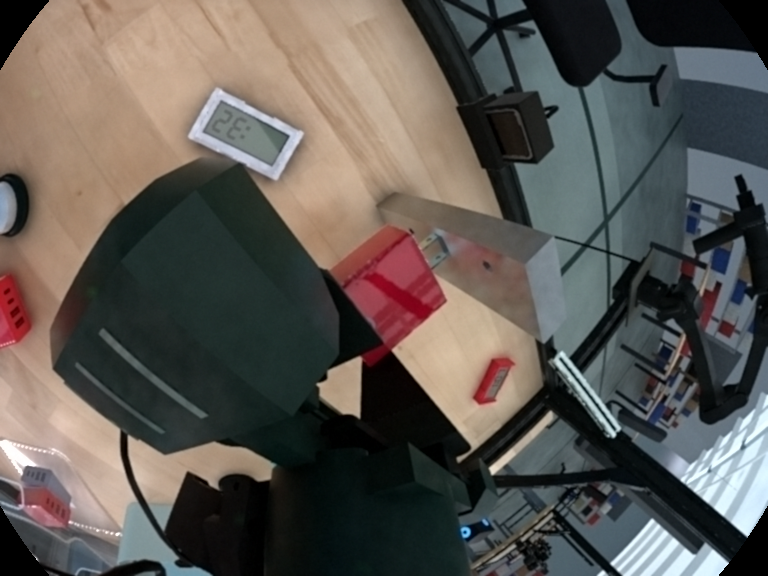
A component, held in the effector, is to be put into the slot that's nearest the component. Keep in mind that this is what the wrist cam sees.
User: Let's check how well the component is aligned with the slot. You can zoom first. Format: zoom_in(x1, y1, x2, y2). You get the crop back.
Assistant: zoom_in(350, 200, 460, 310)
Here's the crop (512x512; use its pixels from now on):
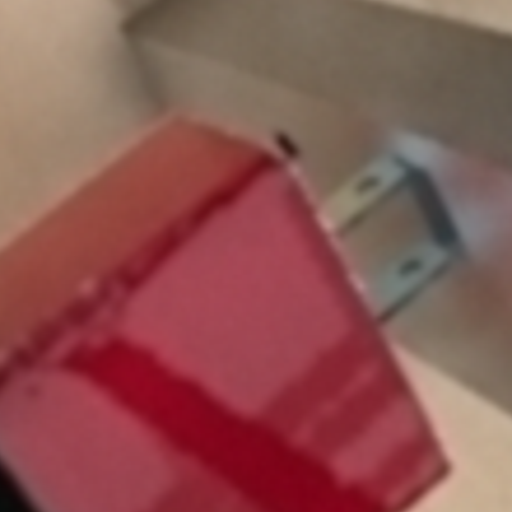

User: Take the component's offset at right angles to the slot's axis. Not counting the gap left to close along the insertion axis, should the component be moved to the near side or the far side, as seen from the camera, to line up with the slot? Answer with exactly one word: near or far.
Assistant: near

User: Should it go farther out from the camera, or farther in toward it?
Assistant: Farther in toward the camera, 2.7 mm.

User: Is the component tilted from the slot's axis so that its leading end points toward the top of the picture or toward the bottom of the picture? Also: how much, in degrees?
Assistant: Up, 1 degree

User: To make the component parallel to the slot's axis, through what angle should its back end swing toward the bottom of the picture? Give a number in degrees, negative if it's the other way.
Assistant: -1

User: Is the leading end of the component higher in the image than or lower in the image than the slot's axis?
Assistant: Higher

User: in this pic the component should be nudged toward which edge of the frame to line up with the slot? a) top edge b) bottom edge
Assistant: b

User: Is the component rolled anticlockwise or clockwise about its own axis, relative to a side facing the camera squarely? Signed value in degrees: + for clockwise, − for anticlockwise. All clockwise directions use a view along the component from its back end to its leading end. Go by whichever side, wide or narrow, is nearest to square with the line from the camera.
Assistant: +33

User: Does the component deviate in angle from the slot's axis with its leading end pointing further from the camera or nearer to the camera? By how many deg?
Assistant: Further, 2 degrees

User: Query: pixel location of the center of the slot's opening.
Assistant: (435, 212)

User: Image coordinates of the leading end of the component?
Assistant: (418, 209)

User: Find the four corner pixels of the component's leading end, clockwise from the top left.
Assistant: (379, 157), (411, 168), (456, 261), (425, 247)

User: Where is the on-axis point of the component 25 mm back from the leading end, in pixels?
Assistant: (258, 342)

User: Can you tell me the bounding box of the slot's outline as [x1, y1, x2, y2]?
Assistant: [392, 155, 476, 269]

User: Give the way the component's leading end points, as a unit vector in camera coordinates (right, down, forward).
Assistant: [0.76, -0.63, 0.14]

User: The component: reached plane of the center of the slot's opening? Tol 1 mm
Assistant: Yes

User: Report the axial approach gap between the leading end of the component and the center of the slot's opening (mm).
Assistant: 0.4 mm

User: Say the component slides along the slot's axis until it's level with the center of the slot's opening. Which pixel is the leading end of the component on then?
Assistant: (421, 207)
